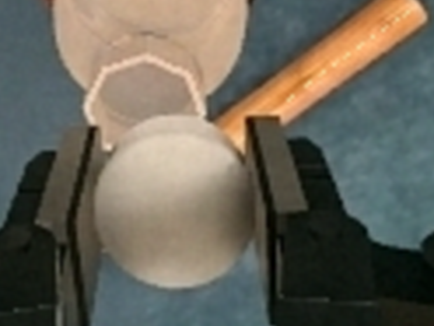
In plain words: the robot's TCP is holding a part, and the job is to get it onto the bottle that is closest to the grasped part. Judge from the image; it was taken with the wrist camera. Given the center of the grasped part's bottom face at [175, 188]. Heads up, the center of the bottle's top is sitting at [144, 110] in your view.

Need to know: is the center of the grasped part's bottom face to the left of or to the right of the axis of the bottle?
Right
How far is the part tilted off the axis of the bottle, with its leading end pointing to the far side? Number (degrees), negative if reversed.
15
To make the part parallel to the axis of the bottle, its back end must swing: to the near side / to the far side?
Far side
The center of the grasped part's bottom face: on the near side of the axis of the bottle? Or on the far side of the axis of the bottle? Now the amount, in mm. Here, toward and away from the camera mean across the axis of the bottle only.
Far side, 14.2 mm
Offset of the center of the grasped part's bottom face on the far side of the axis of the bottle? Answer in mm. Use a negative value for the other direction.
14.2
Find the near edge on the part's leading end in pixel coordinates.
[177, 114]
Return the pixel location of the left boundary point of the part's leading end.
[100, 186]
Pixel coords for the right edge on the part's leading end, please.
[251, 190]
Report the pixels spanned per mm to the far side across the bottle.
4.4
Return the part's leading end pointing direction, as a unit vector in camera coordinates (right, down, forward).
[0.06, -0.11, 0.99]
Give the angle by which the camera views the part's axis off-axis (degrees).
17°
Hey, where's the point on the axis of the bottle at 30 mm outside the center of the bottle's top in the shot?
[139, 190]
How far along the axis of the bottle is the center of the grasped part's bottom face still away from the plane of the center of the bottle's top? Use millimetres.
6.4 mm
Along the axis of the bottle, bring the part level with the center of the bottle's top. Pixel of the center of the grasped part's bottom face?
[175, 172]
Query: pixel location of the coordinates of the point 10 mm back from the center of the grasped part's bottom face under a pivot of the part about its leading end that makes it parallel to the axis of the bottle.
[176, 216]
